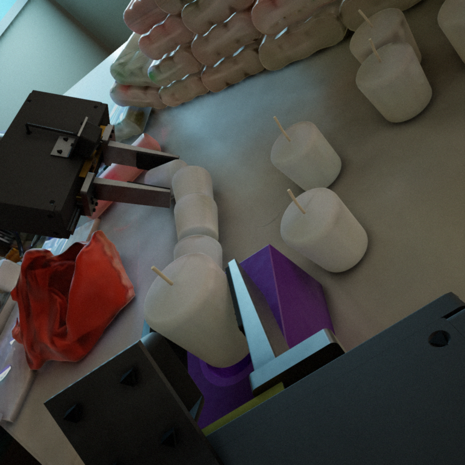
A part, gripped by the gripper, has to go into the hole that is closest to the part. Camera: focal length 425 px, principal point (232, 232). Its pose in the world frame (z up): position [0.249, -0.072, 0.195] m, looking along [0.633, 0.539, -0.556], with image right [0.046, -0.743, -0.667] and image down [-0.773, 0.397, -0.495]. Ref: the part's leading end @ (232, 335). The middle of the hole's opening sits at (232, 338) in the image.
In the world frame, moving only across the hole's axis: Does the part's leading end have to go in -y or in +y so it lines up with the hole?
+y
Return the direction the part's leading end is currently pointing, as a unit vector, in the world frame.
[-0.11, 0.11, -0.99]
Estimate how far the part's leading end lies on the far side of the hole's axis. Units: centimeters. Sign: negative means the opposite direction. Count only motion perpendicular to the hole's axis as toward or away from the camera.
-0.63
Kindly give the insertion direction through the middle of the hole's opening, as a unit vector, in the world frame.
[0.00, 0.00, -1.00]
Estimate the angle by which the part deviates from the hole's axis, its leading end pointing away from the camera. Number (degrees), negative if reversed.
1
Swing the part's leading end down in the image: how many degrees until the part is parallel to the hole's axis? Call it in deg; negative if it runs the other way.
-9
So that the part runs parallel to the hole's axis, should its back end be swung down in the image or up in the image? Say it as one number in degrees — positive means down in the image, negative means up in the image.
9
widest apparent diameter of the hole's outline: 80 px
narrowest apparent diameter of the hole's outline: 52 px
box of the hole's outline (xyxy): [204, 302, 263, 377]
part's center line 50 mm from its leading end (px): (163, 276)
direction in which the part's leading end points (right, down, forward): [0.58, 0.61, 0.54]
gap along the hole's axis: 0.62 cm
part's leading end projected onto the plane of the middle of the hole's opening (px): (241, 340)
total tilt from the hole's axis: 9 degrees
